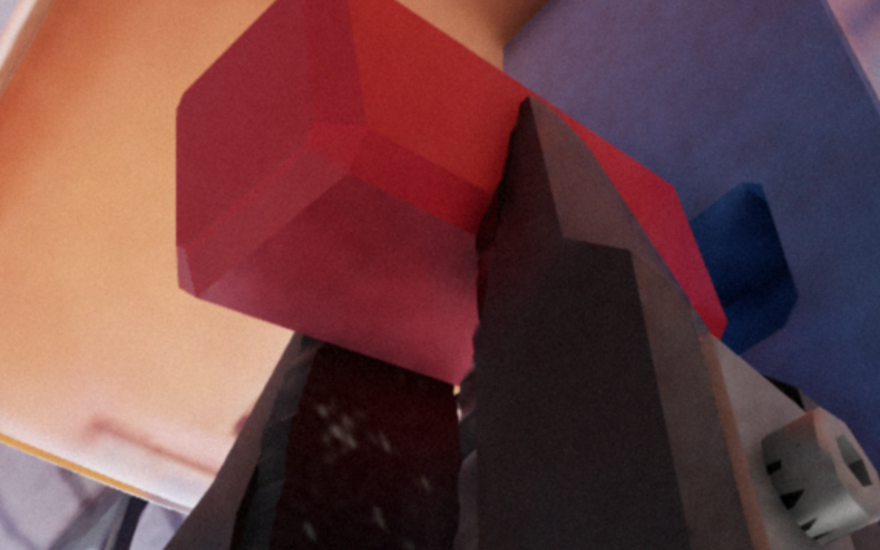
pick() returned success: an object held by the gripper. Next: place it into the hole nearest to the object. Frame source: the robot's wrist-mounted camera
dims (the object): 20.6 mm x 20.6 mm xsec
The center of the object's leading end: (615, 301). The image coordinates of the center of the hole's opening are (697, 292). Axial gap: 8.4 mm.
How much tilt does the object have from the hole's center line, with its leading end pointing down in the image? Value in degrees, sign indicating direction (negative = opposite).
-4
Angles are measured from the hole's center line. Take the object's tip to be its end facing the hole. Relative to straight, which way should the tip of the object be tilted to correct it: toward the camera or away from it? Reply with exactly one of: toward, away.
toward
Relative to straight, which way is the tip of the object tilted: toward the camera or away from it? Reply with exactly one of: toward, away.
away
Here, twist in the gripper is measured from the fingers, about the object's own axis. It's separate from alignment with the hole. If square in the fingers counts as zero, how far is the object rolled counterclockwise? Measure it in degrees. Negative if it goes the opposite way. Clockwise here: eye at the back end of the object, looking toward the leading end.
-2
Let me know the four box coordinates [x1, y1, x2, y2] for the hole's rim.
[616, 170, 804, 421]
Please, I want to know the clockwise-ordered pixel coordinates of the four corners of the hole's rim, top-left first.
(616, 276), (756, 170), (804, 313), (635, 421)
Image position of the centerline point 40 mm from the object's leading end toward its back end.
(307, 149)
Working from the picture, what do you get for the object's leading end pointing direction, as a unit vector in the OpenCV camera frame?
[0.68, 0.34, 0.64]
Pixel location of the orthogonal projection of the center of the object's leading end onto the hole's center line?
(642, 254)
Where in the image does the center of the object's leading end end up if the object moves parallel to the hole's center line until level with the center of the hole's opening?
(672, 338)
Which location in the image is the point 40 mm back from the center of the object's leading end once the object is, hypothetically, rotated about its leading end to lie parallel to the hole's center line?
(282, 87)
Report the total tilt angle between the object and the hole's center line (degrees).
17°
